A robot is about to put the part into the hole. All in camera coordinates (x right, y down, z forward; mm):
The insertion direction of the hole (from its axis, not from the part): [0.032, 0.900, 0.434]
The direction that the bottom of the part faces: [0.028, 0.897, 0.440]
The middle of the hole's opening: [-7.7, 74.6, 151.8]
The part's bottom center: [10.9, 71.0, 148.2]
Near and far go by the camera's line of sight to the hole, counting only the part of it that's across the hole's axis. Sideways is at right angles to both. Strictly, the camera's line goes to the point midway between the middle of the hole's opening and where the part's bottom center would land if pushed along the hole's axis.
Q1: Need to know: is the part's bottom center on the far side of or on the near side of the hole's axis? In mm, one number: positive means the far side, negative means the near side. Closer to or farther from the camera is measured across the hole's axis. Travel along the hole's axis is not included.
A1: -2.1

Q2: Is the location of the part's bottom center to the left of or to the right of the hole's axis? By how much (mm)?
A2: 18.7 mm right

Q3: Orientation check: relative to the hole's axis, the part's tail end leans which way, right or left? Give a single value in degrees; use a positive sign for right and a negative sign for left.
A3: 0

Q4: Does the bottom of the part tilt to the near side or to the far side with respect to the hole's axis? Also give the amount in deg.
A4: 0 degrees
